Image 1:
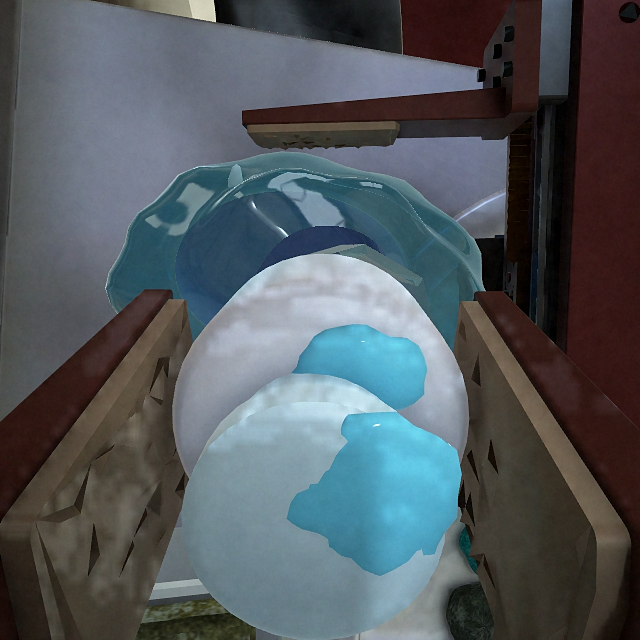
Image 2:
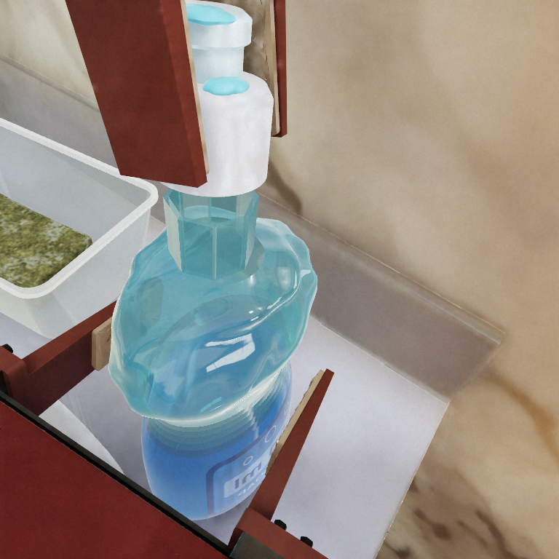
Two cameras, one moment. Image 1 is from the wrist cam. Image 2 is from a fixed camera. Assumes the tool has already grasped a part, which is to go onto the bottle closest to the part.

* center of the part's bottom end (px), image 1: (322, 366)
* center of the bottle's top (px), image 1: (353, 333)
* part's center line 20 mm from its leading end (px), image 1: (319, 423)
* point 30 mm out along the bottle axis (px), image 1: (414, 381)
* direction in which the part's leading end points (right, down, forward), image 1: [0.02, -0.21, 0.98]
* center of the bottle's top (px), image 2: (211, 196)
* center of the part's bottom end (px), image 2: (210, 169)
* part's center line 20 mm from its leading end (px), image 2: (211, 93)
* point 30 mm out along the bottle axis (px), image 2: (211, 87)
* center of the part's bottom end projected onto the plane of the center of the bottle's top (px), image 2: (210, 181)
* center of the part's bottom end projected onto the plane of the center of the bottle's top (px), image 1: (318, 360)
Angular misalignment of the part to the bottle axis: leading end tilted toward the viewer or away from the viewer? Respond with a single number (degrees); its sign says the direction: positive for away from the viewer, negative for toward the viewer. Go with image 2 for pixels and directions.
-10
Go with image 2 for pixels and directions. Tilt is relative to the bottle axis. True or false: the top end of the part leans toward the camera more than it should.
False
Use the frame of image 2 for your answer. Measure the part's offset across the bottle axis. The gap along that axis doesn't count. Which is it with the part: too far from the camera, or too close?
Too far from the camera, 6.4 mm.
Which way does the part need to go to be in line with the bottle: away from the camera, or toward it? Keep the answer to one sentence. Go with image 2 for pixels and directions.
It needs to go toward the camera.
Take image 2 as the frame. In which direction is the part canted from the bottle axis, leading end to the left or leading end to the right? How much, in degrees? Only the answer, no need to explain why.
1° left
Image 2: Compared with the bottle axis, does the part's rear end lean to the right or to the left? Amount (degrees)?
1° right
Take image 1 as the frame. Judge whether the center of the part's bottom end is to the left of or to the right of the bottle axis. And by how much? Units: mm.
5.0 mm left
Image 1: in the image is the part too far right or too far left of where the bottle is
too far left
